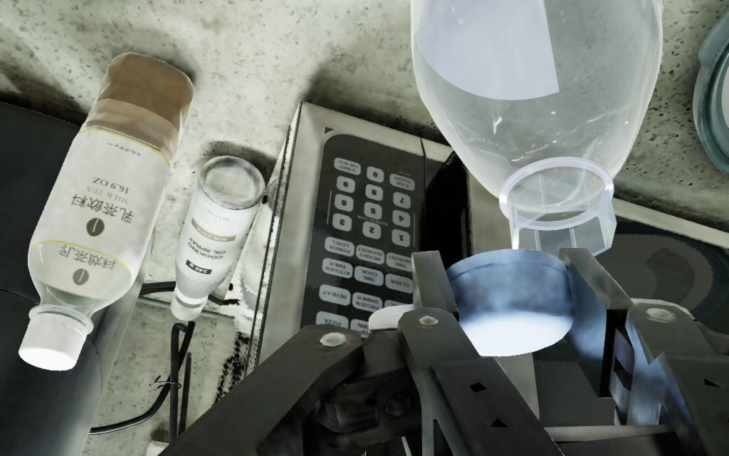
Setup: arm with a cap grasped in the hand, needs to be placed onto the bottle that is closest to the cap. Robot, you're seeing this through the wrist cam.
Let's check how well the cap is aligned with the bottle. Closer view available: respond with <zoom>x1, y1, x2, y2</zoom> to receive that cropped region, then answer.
<zoom>290, 66, 680, 456</zoom>
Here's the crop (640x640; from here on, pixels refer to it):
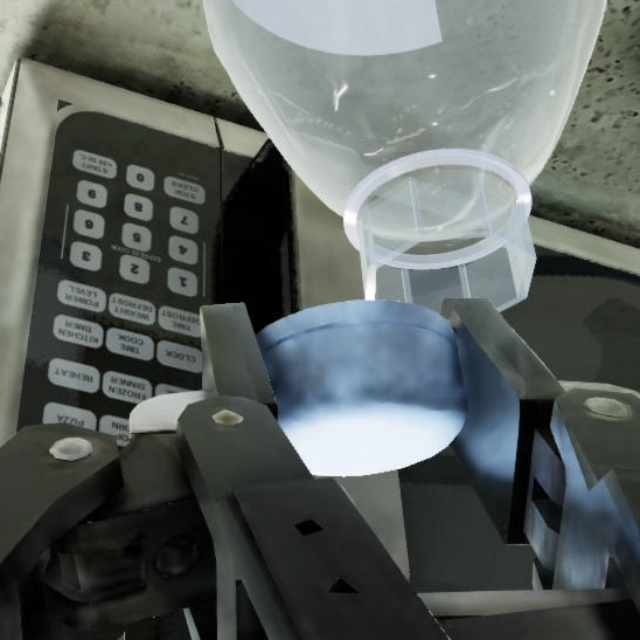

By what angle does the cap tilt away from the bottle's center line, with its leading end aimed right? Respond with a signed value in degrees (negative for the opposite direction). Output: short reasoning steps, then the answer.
Leading end at (346, 349)
10 mm back along its center line: (355, 408)
If it were straight, that would be at (350, 406)
The difference has a component of 3.6 px right
At about 6.78 px/mm, that's 3.6 / 6.78 = 0.5 mm
Its tail end leans asin(0.5 / 10) = 3° that way, so its leading end points left
Answer: -3

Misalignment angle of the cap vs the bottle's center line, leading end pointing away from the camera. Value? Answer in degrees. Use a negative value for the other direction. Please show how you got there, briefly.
Leading end at (346, 349)
10 mm back along its center line: (355, 408)
If it were straight, that would be at (350, 406)
The difference has a component of 3.2 px away from the camera
At about 3.31 px/mm, that's 3.2 / 3.31 = 1.0 mm
Its tail end leans asin(1.0 / 10) = 6° that way, so its leading end points towards the camera
Answer: -6
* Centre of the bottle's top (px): (448, 283)
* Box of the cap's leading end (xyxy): [242, 297, 453, 394]
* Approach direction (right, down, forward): [0.06, -0.80, 0.60]

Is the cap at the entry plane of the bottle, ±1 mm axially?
No
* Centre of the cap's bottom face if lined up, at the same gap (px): (457, 341)
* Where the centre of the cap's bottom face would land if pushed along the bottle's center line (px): (341, 292)
